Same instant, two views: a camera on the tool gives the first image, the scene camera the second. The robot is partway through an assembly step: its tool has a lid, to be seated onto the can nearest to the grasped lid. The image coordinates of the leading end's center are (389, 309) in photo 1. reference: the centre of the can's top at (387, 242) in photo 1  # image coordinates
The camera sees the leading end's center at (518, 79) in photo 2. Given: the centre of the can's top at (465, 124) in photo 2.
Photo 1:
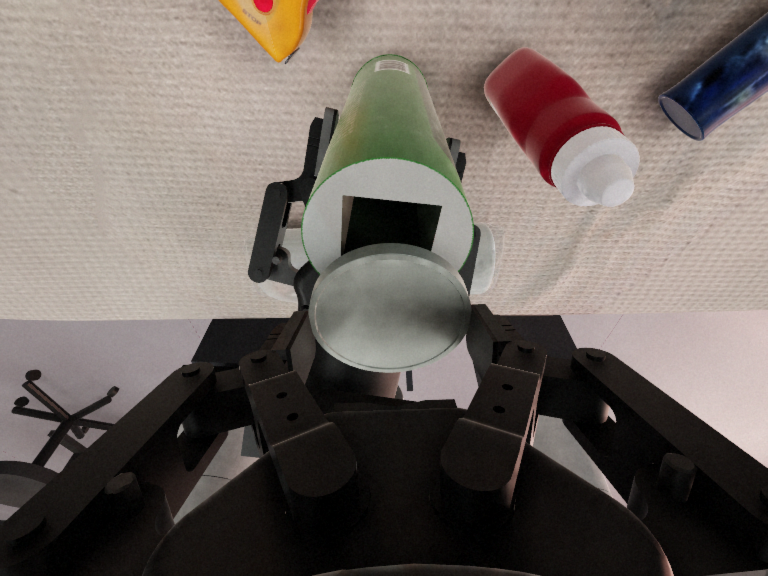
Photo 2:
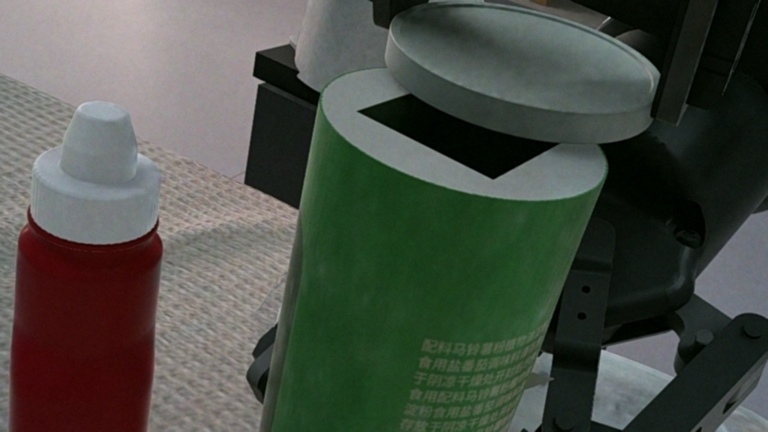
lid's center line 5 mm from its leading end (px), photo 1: (389, 317)
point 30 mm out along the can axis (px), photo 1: (387, 296)
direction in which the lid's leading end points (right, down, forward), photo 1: [0.00, -0.63, 0.78]
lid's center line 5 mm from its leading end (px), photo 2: (523, 61)
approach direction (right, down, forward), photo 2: [-0.20, 0.85, 0.48]
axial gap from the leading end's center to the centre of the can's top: 3 mm
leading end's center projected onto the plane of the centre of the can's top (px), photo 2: (515, 89)
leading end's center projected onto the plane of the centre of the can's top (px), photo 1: (389, 304)
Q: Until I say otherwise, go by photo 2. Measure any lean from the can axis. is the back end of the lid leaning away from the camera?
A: no
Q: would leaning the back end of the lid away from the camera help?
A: yes
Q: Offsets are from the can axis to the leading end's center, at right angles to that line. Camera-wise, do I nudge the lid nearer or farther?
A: nearer
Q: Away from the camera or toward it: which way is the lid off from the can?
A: away
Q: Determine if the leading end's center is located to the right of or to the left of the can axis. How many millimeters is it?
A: 9 mm right
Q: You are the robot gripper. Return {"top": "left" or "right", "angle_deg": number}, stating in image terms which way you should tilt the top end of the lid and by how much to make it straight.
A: {"top": "right", "angle_deg": 2}
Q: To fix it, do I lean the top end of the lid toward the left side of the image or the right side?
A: Right side
